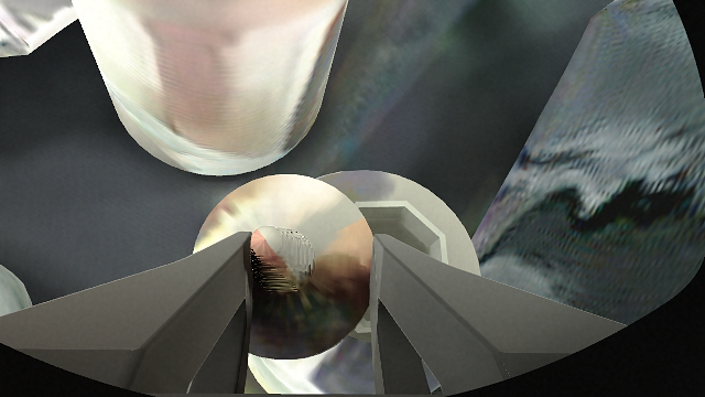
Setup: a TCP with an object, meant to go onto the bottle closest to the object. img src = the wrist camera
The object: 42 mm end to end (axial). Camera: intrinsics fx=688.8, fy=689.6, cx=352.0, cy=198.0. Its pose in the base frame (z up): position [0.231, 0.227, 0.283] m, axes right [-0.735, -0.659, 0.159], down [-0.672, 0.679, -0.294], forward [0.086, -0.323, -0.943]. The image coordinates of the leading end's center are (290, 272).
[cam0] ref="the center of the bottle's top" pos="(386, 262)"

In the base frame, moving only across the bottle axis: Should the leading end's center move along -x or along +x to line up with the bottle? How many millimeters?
14.0 mm -x
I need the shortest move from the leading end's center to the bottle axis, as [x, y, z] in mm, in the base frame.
[-14.0, -17.9, 0.0]
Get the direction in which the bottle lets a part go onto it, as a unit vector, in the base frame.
[0.00, 0.00, -1.00]
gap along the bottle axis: 4.8 mm
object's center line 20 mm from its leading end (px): (280, 258)
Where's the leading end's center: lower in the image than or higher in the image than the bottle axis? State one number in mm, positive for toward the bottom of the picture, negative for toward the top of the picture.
4.0
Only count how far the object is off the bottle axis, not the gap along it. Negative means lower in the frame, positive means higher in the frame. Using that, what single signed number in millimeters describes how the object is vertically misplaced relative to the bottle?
-4.0 mm
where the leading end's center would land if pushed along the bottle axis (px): (289, 276)
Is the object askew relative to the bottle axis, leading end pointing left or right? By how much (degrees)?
10° right
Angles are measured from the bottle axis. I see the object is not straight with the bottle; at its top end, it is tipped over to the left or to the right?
It is tipped to the left.
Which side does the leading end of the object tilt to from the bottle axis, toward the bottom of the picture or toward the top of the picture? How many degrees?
4° up
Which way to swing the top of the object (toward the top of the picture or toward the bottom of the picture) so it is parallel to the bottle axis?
up
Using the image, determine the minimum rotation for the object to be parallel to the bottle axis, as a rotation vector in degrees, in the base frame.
[10, -5, 0]
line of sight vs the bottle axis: 17°
